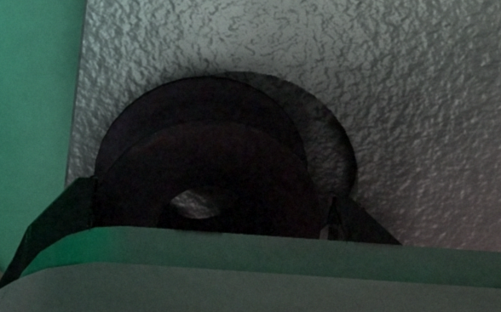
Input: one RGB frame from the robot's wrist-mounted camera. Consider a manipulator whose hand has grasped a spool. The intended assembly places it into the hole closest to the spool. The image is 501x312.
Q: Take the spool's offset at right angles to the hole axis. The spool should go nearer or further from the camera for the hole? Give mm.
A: Further, 1.4 mm.
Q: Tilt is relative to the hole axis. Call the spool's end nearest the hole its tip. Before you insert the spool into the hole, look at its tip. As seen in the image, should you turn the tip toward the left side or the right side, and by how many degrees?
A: The right side, 12 degrees
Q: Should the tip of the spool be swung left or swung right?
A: It should be swung right.
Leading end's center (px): (200, 177)
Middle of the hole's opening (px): (242, 180)
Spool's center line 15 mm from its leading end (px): (208, 226)
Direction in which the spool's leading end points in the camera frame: [-0.08, -0.39, 0.92]
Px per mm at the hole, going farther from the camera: 5.7
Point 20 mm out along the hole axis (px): (229, 243)
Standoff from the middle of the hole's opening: 5.2 mm
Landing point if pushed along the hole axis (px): (204, 163)
